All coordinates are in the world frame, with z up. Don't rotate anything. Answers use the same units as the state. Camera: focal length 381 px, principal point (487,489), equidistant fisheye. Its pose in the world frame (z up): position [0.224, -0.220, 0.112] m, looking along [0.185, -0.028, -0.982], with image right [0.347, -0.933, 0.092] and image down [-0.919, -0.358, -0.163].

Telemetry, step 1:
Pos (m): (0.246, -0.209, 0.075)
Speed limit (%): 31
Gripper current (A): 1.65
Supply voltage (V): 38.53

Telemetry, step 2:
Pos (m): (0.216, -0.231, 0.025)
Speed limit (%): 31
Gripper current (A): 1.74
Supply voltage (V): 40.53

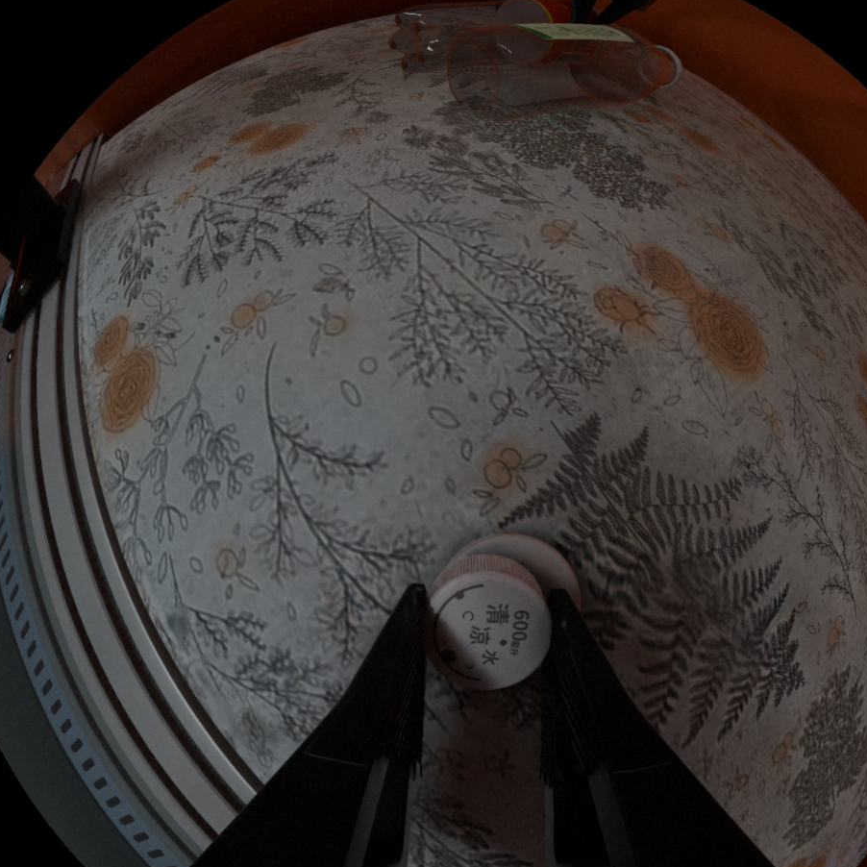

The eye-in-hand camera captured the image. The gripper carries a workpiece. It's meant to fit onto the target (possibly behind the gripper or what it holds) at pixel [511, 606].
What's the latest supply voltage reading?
40.53 V
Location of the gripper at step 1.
(0.246, -0.209, 0.075)
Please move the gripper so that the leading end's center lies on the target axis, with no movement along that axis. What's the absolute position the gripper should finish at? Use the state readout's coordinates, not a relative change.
(0.219, -0.238, 0.025)
